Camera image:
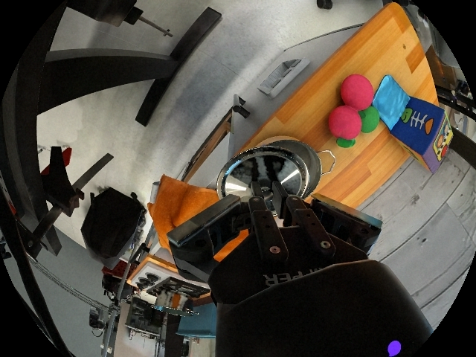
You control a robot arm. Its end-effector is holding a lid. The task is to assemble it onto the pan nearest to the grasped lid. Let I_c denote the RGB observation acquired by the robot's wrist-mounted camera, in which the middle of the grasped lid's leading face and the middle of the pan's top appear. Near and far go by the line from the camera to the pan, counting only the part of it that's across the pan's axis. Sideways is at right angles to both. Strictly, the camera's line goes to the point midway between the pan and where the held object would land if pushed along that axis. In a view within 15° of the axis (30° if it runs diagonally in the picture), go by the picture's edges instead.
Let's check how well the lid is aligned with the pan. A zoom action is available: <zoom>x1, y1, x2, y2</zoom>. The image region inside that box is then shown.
<zoom>160, 50, 370, 260</zoom>
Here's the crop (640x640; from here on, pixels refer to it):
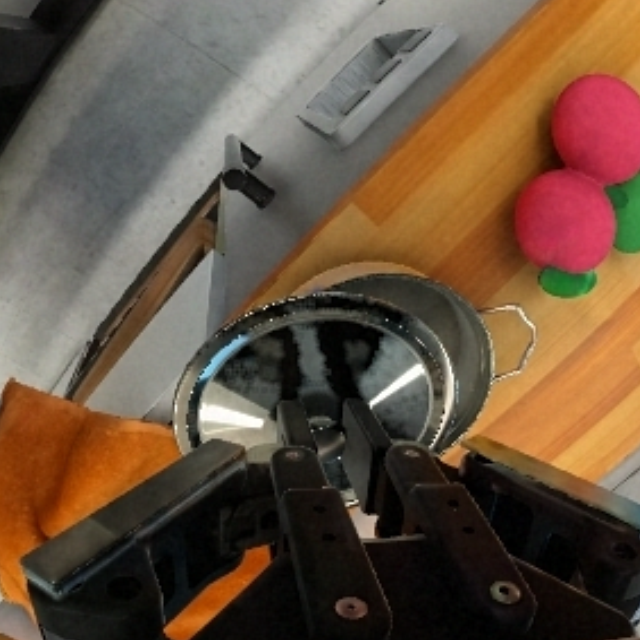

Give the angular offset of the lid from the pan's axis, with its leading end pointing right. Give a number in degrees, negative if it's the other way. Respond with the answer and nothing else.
1

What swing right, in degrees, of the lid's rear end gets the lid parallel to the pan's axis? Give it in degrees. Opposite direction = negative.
1

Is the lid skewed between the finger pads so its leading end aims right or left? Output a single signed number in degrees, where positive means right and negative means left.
0

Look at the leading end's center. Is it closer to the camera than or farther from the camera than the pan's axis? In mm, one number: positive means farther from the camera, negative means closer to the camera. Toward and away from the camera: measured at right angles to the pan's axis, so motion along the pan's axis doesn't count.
-14

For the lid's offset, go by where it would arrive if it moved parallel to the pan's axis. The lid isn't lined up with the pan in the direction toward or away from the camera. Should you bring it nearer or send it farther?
Farther

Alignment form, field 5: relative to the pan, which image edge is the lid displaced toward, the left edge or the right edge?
Left edge

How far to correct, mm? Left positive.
-24 mm

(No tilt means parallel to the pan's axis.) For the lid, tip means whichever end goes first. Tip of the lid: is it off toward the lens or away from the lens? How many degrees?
Toward the lens, 3°

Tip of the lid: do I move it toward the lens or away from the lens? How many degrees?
Away from the lens, 3°
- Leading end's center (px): [317, 419]
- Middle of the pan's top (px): [378, 392]
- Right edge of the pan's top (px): [495, 354]
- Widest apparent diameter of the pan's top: 251 px
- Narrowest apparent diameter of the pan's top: 202 px
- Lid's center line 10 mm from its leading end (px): [321, 439]
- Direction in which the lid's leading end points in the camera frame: [-0.01, -0.61, 0.79]
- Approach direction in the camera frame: [-0.01, -0.57, 0.82]
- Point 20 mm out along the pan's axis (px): [390, 424]
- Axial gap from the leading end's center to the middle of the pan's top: 22 mm
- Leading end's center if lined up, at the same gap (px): [391, 427]
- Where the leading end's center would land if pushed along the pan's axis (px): [309, 384]
